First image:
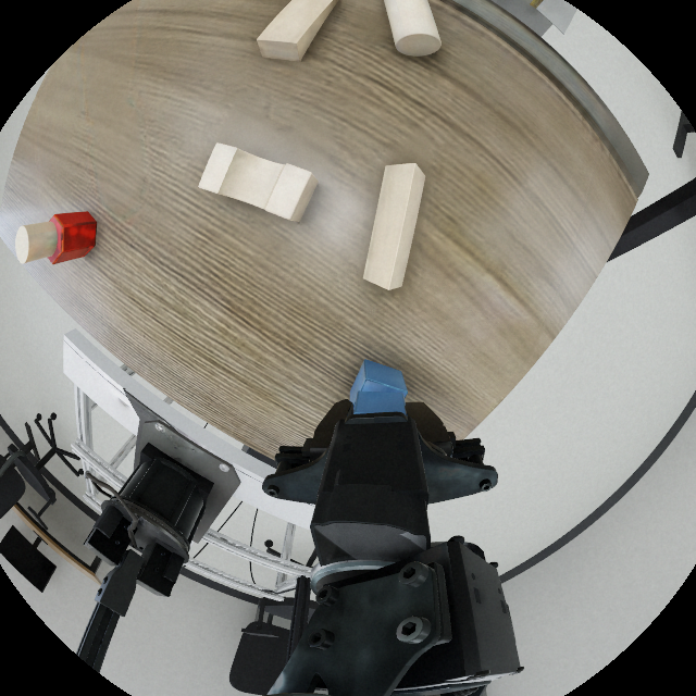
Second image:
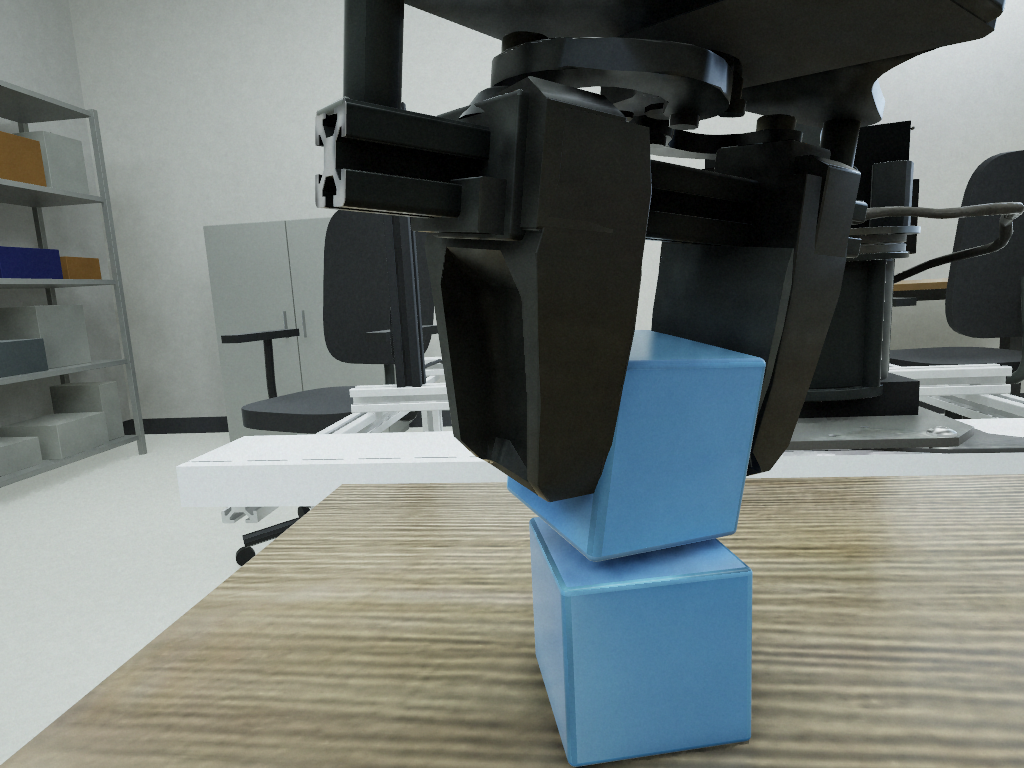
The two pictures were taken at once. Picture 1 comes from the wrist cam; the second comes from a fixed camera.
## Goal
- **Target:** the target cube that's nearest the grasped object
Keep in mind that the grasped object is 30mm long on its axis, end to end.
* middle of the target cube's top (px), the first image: (378, 404)
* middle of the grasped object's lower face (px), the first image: (379, 411)
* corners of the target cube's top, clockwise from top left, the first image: (365, 377), (409, 392), (389, 427), (348, 415)
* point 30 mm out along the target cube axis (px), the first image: (382, 434)
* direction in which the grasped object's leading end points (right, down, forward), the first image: [0.10, -0.27, 0.96]
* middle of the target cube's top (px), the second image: (628, 539)
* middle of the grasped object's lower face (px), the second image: (615, 511)
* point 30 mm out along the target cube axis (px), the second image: (624, 365)
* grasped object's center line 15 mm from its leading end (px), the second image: (625, 429)
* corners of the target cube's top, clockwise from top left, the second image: (527, 516), (677, 501), (758, 569), (560, 591)
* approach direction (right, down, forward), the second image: [0.05, 0.99, 0.15]
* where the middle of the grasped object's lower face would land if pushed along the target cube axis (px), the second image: (616, 534)
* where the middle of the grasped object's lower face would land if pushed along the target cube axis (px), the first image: (378, 407)
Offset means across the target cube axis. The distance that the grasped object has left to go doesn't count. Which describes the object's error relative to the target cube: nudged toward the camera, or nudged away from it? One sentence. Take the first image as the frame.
It's nudged away from the camera.
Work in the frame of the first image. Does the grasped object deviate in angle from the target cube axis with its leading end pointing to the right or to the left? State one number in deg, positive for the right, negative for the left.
3
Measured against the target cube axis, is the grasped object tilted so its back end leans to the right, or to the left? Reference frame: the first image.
left
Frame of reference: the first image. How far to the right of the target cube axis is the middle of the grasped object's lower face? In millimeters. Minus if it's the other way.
0
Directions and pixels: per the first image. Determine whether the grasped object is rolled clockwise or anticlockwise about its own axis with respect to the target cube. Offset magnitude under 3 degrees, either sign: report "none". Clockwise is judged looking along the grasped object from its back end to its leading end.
anticlockwise
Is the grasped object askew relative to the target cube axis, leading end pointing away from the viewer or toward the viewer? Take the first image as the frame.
away
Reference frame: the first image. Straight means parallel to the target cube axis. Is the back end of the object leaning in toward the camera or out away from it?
toward
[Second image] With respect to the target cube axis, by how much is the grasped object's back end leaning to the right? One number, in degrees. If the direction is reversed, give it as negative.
8
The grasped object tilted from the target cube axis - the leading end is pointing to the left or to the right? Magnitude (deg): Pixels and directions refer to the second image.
left, 8 degrees
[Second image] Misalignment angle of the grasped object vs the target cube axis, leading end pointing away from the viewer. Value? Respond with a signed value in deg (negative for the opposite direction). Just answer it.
3
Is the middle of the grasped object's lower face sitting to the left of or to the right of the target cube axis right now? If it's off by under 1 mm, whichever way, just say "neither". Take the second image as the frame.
left
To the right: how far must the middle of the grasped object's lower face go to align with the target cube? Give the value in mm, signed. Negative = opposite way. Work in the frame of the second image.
2
